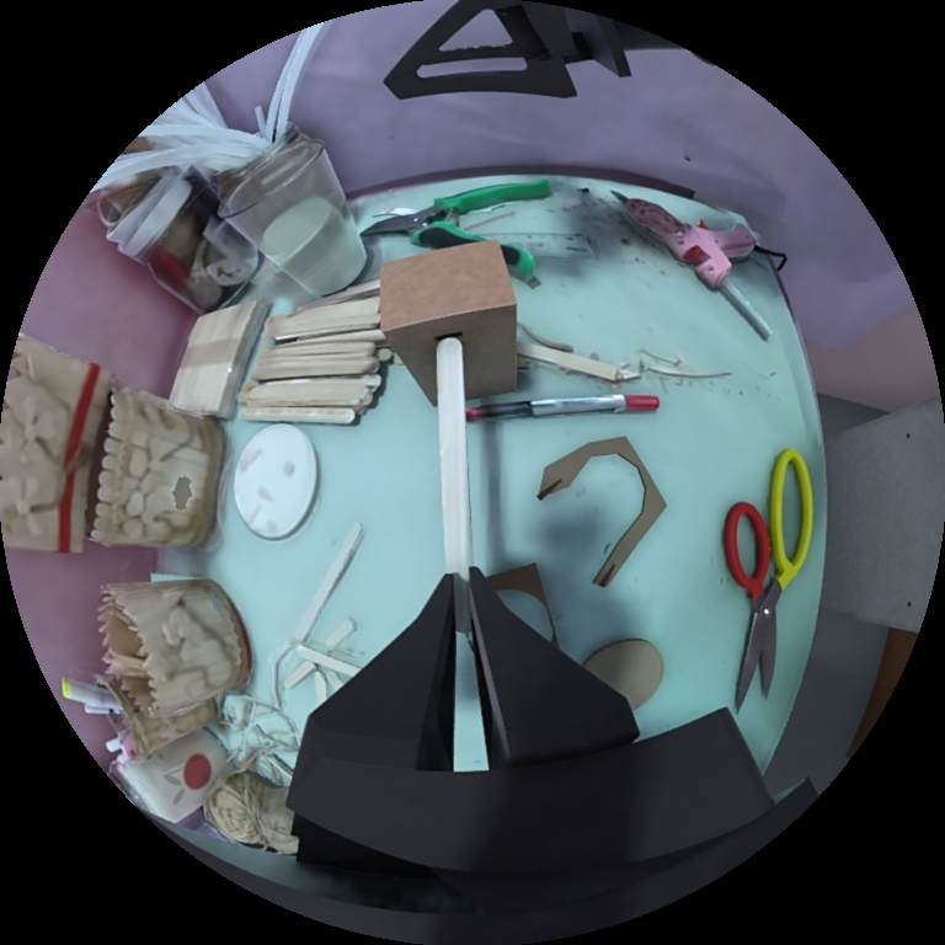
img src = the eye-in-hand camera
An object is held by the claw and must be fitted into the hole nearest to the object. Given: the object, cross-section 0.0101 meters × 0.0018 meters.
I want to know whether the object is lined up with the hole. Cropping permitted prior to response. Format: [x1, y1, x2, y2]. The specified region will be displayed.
[380, 300, 510, 430]
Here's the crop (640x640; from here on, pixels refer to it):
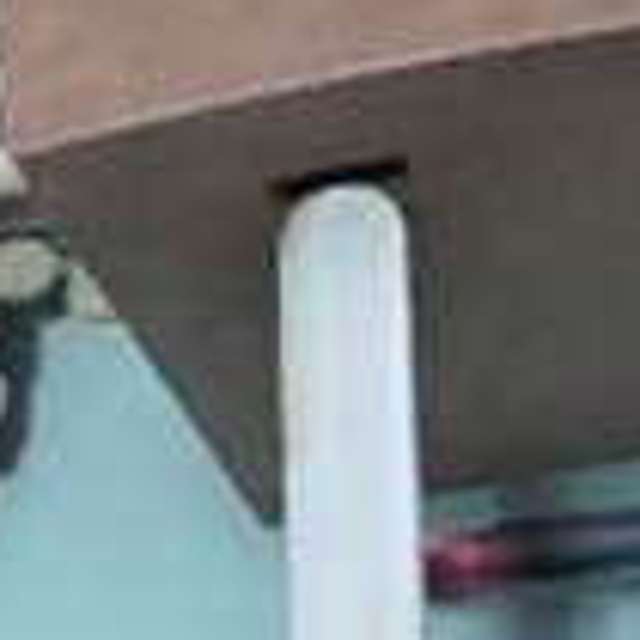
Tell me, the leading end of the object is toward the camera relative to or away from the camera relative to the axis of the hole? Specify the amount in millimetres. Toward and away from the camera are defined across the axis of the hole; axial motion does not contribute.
away, 0.3 mm
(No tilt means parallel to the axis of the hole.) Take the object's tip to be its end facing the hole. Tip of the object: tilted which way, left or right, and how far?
5° to the right
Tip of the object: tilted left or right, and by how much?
Right by 5°
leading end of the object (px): [340, 191]
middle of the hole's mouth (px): [336, 179]
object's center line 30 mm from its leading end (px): [353, 534]
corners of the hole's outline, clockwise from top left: [260, 183], [405, 153], [412, 176], [270, 205]
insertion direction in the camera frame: [-0.15, -0.98, 0.16]
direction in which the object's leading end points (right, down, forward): [-0.06, -0.99, 0.13]
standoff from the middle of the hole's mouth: 1.1 mm
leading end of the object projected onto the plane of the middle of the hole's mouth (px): [338, 181]
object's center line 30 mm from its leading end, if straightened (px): [389, 526]
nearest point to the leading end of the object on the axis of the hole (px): [338, 190]
